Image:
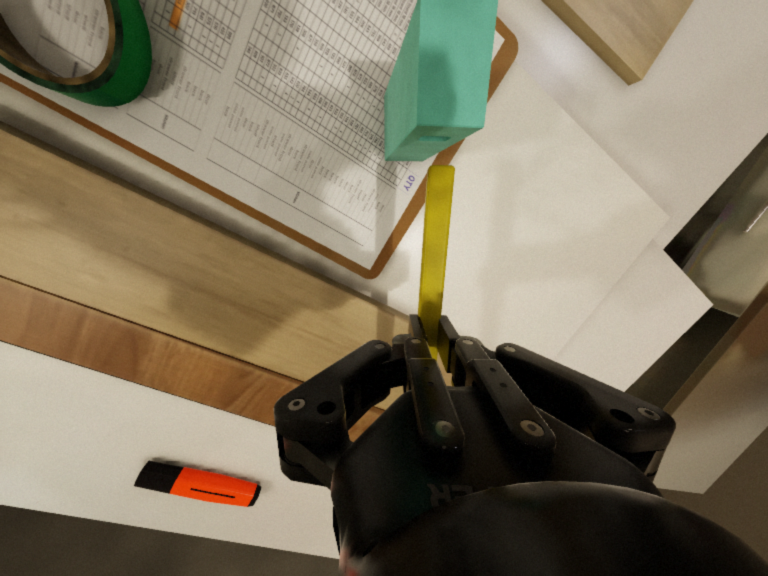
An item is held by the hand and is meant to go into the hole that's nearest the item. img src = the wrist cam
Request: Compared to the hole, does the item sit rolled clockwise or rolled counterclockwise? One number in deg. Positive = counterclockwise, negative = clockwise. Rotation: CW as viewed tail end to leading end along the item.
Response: 10

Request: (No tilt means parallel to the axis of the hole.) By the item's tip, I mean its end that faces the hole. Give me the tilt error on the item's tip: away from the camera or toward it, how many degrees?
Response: Away from the camera, 4°

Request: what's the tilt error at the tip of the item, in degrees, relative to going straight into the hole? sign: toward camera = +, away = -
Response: -4°

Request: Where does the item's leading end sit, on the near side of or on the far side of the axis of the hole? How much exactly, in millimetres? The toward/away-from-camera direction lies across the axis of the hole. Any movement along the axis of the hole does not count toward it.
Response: Unclear from this view: somewhere between 3.0 mm to the near side and 7.0 mm to the far side. A closer look or another angle would help.

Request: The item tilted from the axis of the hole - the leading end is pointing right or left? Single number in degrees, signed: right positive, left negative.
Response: 1
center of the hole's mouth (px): [434, 138]
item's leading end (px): [441, 165]
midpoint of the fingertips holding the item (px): [427, 328]
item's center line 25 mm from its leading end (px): [437, 211]
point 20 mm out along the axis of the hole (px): [432, 178]
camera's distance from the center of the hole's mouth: 15.9 cm
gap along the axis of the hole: 13.4 mm
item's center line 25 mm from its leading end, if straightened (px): [438, 211]
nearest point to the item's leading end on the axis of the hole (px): [432, 165]
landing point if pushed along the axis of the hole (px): [442, 139]
